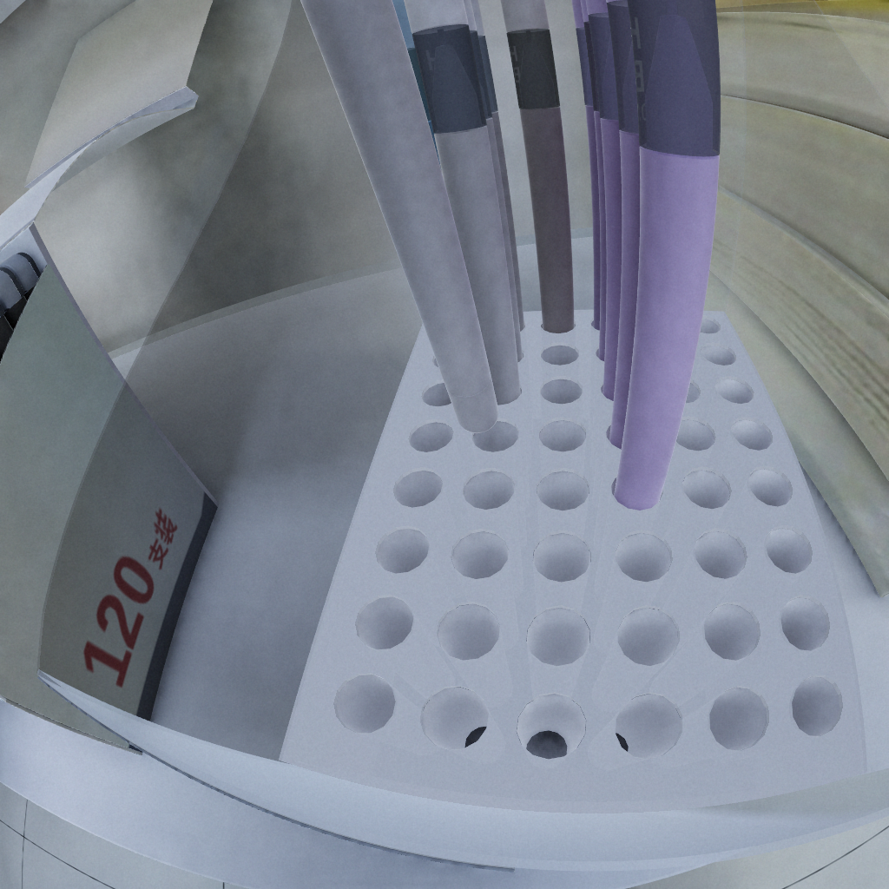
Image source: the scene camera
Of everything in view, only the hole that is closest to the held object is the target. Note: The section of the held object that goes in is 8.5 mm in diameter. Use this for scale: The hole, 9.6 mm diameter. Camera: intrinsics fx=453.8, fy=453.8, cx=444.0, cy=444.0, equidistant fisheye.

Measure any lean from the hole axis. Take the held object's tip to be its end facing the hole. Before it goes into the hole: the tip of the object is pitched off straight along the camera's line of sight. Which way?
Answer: Away from the lens
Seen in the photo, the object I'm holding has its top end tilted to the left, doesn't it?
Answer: Yes
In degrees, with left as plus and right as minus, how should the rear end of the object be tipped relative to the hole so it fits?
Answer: -3°
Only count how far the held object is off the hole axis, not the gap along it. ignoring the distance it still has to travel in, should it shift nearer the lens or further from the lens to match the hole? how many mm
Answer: nearer the lens, 3.4 mm
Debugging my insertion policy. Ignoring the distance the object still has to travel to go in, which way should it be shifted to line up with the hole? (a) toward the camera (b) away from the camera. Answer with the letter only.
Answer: a
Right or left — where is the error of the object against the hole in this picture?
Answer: Left
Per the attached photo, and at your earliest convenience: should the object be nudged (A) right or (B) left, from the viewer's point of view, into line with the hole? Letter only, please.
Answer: A
